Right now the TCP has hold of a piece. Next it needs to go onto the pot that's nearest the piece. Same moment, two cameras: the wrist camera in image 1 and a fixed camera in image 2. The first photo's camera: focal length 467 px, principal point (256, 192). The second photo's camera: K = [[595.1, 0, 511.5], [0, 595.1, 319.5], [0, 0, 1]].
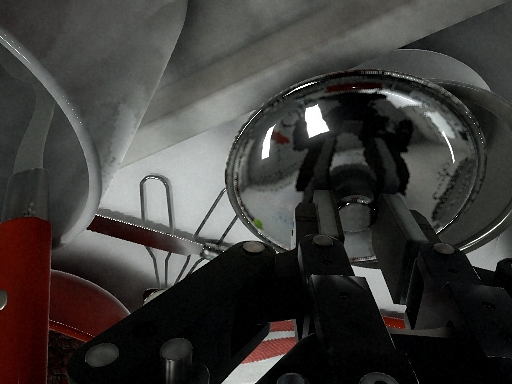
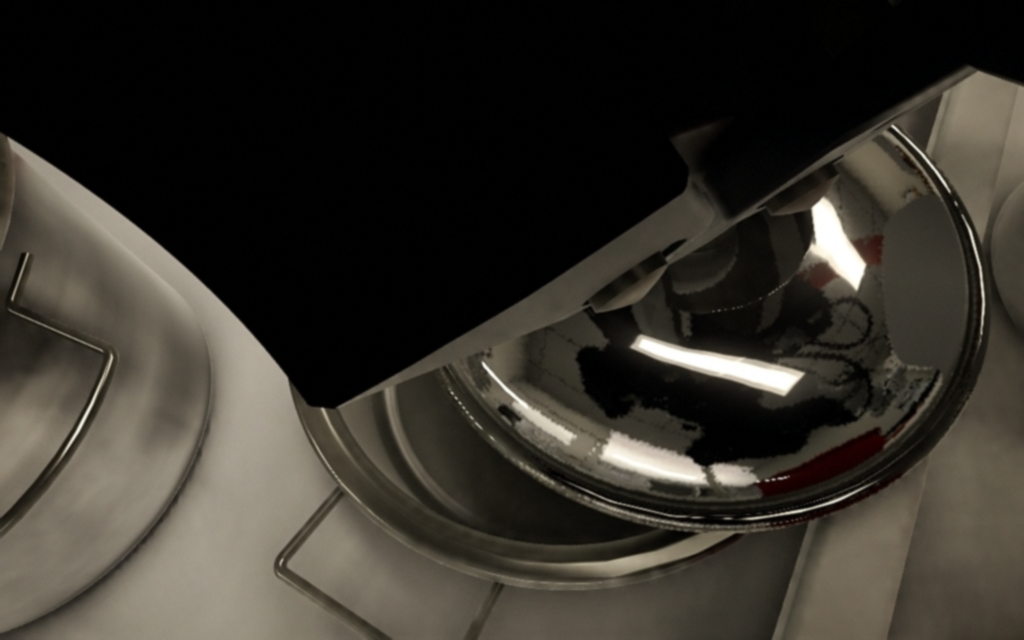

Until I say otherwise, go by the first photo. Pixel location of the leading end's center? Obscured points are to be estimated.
(350, 181)

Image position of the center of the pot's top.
(401, 193)

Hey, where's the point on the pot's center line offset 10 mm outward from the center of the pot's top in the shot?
(405, 212)

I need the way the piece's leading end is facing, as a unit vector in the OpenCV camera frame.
[0.06, -0.69, 0.72]

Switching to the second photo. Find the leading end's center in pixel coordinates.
(679, 247)

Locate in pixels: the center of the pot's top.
(557, 283)

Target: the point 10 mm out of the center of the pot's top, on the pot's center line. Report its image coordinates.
(556, 252)

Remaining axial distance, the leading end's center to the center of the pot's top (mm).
2.6 mm

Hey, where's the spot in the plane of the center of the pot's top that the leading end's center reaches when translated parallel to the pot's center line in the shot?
(677, 255)

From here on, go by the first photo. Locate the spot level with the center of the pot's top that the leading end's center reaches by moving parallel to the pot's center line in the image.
(350, 176)

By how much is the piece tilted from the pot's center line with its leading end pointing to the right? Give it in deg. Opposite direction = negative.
-1

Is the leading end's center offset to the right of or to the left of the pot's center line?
left

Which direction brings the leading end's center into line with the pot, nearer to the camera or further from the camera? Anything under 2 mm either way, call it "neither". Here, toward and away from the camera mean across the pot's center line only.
further

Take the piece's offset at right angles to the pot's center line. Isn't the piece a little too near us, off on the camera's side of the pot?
Yes

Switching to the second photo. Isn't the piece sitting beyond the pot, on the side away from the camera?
Yes

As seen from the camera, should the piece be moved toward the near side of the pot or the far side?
near
